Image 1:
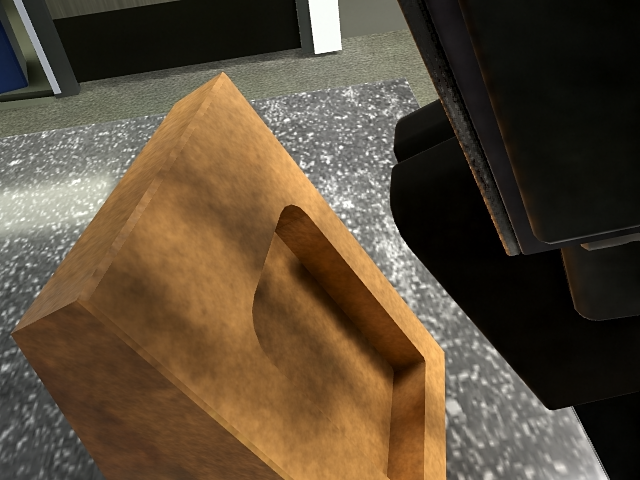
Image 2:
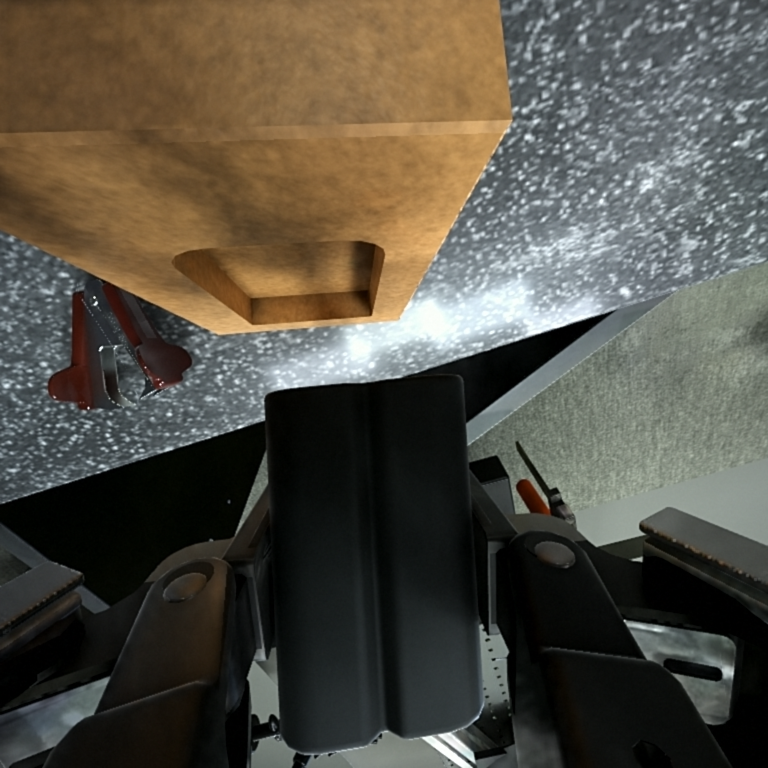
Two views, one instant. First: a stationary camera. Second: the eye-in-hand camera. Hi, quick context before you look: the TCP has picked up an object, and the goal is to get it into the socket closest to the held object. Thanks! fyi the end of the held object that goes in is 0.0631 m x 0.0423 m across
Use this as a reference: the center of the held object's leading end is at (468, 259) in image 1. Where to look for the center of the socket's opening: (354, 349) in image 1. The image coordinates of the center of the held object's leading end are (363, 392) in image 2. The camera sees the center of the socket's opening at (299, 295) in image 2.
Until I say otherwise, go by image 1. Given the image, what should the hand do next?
Swing the object's rear end 3° toward the bottom of the picture and 2° further from the camera, pivoting on its leading end. Move the object 10 mm toward the bottom of the picture and 11 mm nearer to the camera. Then push it straight in.
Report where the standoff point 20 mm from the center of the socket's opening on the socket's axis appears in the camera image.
(434, 321)
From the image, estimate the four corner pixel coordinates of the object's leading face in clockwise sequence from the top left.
(393, 109), (524, 281), (546, 414), (382, 223)
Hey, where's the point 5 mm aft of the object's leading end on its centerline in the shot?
(489, 250)
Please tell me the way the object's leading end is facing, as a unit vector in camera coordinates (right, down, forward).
[-0.77, 0.41, 0.48]
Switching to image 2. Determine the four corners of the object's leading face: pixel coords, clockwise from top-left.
(252, 389), (472, 369), (419, 394), (305, 404)
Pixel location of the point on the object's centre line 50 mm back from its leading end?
(381, 579)
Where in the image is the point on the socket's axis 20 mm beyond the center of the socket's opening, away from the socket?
(306, 366)
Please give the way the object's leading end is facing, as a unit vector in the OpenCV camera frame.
[-0.10, -0.99, 0.10]
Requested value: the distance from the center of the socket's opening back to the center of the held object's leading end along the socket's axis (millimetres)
29 mm
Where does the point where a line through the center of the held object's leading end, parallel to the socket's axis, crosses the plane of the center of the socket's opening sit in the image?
(354, 291)
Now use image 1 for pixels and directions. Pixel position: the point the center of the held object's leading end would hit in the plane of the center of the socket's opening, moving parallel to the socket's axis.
(360, 300)
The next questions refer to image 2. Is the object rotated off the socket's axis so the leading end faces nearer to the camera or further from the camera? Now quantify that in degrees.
further, 4°
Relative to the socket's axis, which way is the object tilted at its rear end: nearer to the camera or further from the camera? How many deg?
nearer, 4°
